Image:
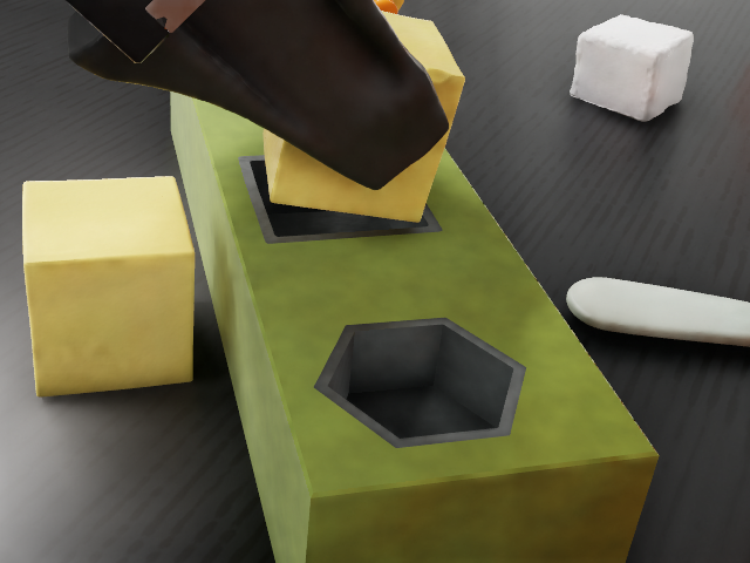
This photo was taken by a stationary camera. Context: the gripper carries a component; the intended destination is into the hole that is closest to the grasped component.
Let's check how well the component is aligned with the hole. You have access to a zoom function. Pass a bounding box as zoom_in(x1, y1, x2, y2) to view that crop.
zoom_in(180, 20, 490, 330)
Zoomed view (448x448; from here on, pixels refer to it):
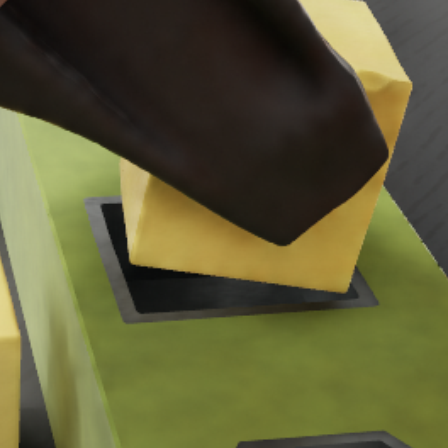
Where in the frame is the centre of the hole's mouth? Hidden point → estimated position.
(224, 250)
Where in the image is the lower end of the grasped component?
(227, 227)
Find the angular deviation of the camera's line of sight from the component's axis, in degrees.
64°
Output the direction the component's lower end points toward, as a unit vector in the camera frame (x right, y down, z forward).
[-0.24, 0.83, 0.51]
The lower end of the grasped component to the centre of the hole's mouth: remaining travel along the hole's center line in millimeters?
4 mm
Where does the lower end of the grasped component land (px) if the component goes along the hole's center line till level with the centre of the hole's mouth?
(226, 250)
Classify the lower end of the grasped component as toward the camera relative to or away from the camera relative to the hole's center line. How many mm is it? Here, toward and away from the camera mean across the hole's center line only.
0 mm
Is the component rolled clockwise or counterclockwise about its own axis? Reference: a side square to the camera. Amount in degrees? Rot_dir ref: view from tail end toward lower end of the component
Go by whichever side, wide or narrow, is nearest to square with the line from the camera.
Counterclockwise, 13°
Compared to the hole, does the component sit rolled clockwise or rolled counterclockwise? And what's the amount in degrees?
Clockwise, 7°
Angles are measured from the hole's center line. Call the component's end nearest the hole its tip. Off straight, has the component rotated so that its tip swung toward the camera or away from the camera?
Toward the camera
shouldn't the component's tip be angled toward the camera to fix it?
no
